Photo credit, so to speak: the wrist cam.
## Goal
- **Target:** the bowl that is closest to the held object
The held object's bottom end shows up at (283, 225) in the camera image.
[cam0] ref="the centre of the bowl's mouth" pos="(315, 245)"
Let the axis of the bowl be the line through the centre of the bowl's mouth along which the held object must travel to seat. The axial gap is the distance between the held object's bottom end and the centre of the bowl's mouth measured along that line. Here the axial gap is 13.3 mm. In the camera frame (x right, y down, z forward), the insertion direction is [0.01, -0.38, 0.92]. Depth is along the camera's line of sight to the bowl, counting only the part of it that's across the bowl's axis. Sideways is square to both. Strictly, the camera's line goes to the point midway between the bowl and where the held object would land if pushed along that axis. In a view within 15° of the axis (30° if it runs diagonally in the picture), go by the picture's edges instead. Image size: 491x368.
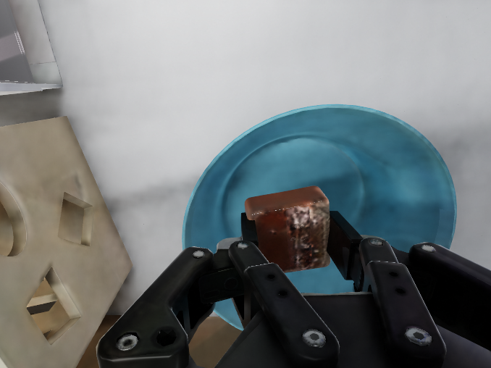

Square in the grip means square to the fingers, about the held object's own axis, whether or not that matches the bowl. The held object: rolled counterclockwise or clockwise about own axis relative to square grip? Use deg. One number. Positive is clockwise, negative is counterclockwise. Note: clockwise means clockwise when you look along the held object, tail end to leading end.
-9
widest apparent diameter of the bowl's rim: 271 px
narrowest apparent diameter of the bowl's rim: 227 px
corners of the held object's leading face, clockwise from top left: (240, 196), (319, 183), (323, 252), (252, 263)
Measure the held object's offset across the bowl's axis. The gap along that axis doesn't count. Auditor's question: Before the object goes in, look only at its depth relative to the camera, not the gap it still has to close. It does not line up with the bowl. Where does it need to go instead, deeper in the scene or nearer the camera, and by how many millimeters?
Deeper in the scene, 29 mm
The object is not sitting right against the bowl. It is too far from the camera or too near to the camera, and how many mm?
Too near to the camera, by 29 mm.
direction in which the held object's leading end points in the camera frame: [0.00, -0.43, 0.90]
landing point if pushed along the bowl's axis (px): (280, 216)
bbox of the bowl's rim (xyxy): [186, 109, 452, 342]
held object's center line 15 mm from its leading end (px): (288, 239)
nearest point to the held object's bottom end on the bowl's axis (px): (321, 255)
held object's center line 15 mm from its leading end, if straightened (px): (288, 237)
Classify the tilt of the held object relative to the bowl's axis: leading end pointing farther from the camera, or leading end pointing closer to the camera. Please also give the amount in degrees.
closer, 3 deg
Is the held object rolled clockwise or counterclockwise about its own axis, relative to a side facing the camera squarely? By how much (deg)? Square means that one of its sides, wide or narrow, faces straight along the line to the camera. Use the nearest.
clockwise, 10 deg
